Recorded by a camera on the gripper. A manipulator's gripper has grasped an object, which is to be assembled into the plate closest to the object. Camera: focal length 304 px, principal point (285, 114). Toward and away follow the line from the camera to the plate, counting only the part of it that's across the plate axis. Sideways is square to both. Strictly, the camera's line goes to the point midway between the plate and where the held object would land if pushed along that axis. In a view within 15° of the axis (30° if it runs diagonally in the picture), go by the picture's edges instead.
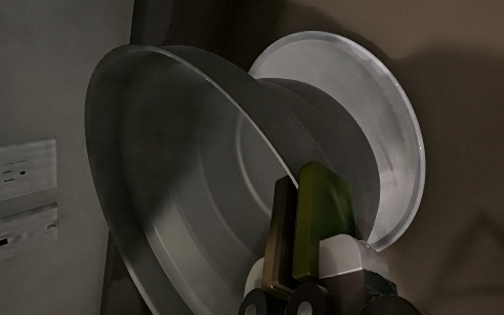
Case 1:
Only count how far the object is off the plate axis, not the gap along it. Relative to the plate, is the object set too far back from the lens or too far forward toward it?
Too far forward toward the lens, 4.5 mm.
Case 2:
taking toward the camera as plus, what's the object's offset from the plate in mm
+4.5 mm
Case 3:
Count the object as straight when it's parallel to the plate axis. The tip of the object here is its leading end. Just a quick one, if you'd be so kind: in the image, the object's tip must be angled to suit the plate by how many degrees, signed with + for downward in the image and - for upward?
+8°
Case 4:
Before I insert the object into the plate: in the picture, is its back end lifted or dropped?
Dropped
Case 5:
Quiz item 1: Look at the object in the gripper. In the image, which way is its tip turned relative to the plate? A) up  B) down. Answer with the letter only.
A
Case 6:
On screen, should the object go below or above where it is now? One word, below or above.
above
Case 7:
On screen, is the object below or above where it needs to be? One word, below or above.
below
